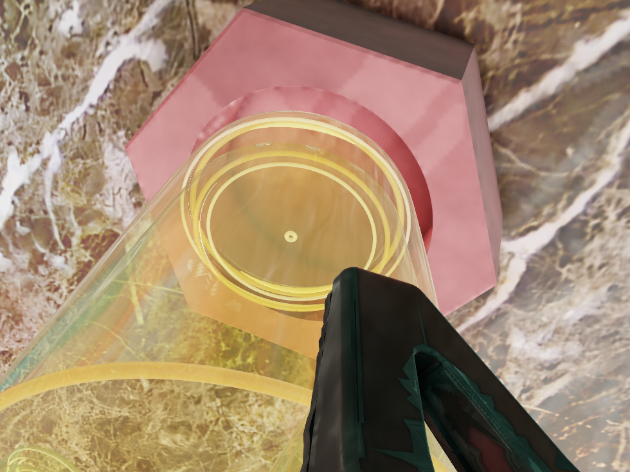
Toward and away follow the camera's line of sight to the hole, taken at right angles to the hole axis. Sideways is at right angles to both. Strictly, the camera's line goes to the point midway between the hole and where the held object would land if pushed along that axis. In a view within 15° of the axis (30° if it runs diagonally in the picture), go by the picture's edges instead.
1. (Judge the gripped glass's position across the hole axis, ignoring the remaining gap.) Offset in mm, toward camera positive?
6.2 mm
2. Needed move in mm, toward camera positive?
-6.2 mm
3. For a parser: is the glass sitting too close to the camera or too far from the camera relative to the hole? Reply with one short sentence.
It is too close to the camera.
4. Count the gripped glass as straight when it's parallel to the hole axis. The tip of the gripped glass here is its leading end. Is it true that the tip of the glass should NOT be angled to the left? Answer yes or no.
yes
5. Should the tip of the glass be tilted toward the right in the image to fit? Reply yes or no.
yes
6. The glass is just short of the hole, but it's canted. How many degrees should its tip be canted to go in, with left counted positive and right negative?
-13.1°
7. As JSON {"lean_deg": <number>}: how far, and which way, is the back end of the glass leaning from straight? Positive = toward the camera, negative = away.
{"lean_deg": -2.1}
